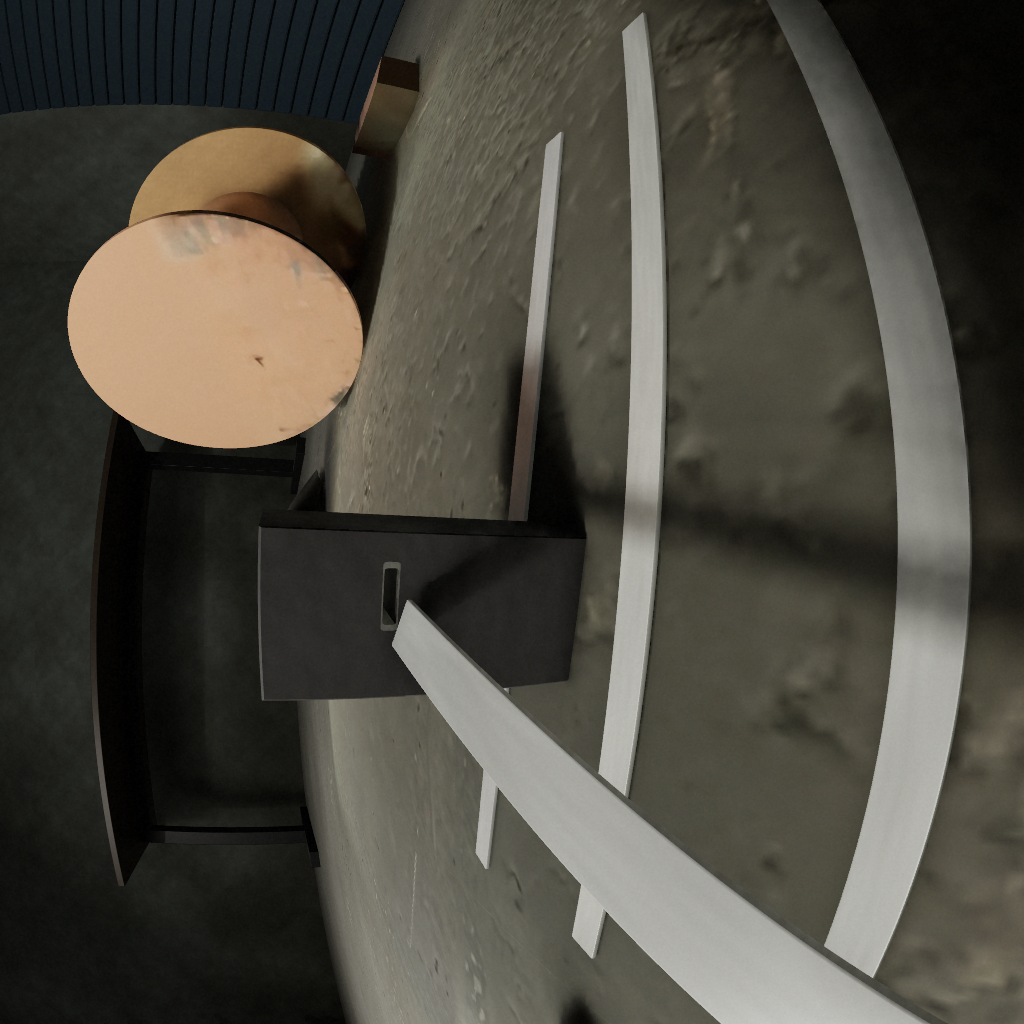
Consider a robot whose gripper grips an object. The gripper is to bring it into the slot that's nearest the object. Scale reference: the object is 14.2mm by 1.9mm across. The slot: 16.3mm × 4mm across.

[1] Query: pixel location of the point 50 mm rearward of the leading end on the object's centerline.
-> (471, 704)

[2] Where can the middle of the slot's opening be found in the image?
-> (390, 596)

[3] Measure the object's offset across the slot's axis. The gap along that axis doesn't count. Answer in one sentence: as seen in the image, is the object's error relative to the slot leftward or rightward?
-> Its error is rightward.

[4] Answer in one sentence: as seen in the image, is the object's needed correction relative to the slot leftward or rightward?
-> Its needed correction is leftward.

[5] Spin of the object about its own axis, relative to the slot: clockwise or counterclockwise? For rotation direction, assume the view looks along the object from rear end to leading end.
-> Clockwise

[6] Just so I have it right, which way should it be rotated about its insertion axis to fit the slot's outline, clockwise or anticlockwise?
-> Anticlockwise

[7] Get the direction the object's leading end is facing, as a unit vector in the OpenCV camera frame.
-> [-0.45, -0.13, 0.88]

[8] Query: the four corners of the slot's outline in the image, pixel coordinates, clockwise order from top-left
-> (384, 568), (399, 568), (396, 624), (382, 624)

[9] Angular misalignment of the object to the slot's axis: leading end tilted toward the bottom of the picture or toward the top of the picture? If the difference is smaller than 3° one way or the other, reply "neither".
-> neither

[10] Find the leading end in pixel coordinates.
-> (402, 623)

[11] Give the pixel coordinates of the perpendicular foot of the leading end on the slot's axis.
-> (392, 599)

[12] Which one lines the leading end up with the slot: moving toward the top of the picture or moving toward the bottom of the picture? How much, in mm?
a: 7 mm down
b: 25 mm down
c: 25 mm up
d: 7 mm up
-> d

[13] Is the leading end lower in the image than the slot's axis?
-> Yes

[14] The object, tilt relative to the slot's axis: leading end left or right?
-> Left

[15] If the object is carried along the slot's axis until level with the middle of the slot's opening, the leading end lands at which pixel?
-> (400, 620)

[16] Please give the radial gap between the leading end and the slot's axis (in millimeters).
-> 8 mm
